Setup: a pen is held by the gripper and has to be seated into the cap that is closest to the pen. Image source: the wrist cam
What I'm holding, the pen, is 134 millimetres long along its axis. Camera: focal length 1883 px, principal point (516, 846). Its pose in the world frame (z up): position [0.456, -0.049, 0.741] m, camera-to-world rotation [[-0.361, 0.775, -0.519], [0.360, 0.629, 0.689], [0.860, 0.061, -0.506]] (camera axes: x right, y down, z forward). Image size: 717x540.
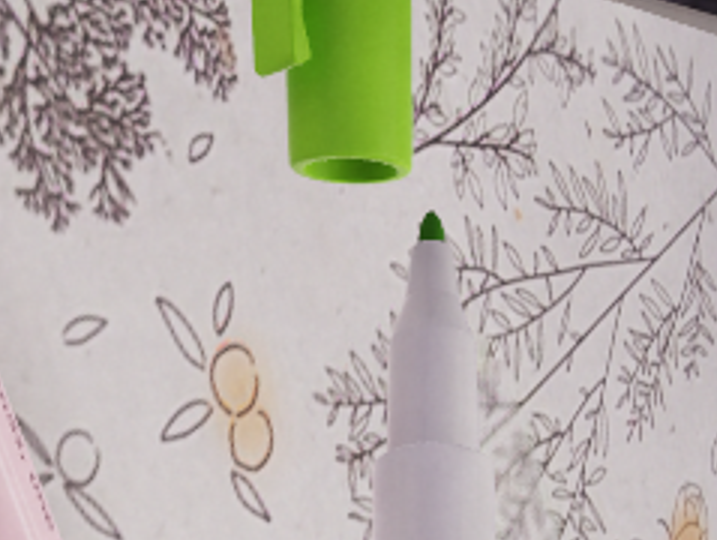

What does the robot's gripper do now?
Swing the pen's tail end 19° further from the camera, pivoting on its leading end. Move the pen 7 mm to the left and 8 mm further from the camera. Then push it straight in.

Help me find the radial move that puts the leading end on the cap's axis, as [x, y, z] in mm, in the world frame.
[-1.8, 1.8, -10.3]

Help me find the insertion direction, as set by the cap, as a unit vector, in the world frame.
[-0.70, -0.71, 0.00]

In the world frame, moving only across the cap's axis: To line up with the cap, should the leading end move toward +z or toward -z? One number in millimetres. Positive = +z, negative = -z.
-10
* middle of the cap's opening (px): (350, 169)
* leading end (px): (431, 211)
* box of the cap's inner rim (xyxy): [304, 158, 396, 179]
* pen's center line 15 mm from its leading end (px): (432, 372)
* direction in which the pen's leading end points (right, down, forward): [-0.02, -0.98, 0.20]
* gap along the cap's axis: 5 mm
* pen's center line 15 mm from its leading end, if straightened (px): (432, 388)
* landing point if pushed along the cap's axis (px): (431, 149)
